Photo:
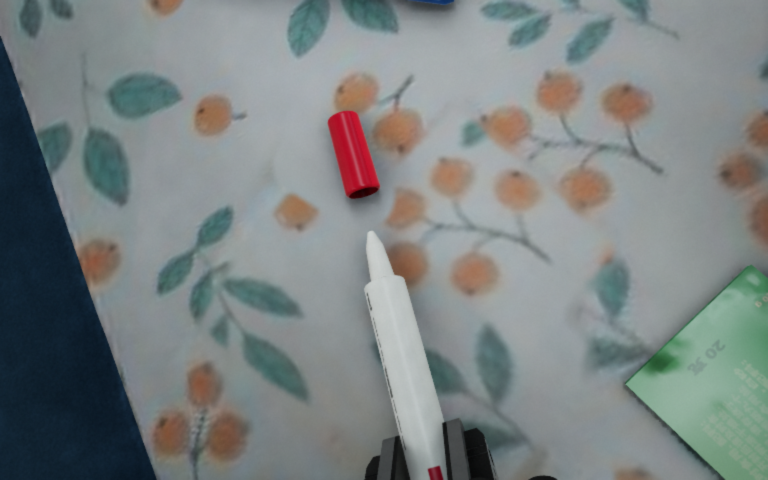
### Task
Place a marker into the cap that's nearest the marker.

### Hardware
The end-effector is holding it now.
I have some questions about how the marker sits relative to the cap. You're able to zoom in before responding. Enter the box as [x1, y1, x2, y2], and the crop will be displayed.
[310, 160, 430, 280]
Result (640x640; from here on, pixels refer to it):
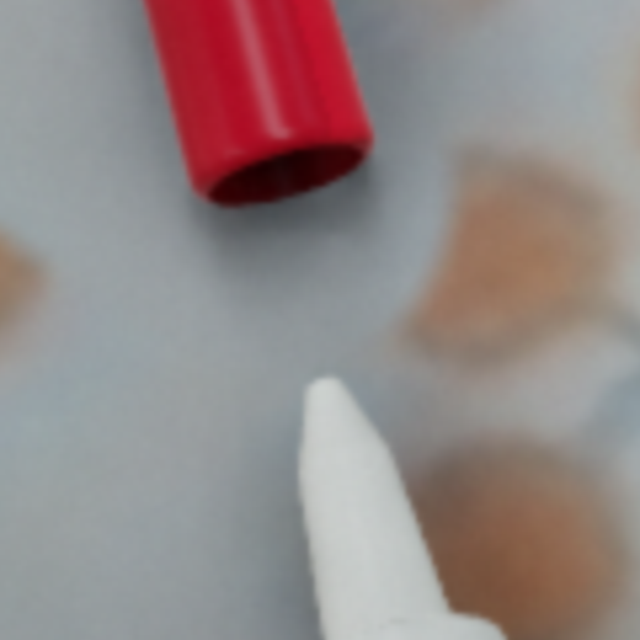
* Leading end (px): [323, 385]
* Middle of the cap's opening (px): [286, 175]
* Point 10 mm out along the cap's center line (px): [317, 285]
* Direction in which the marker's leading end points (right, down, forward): [-0.24, -0.87, 0.44]
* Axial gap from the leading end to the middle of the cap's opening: 17.9 mm
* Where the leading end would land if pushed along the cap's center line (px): [268, 189]

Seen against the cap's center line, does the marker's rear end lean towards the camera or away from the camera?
Towards

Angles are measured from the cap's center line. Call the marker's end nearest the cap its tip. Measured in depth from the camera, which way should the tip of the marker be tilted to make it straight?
Toward the camera

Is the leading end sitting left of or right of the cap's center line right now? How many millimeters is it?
Left, 1.7 mm

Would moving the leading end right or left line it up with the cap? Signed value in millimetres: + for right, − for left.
1.7

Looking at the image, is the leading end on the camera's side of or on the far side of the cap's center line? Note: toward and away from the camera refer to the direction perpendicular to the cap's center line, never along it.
Far side
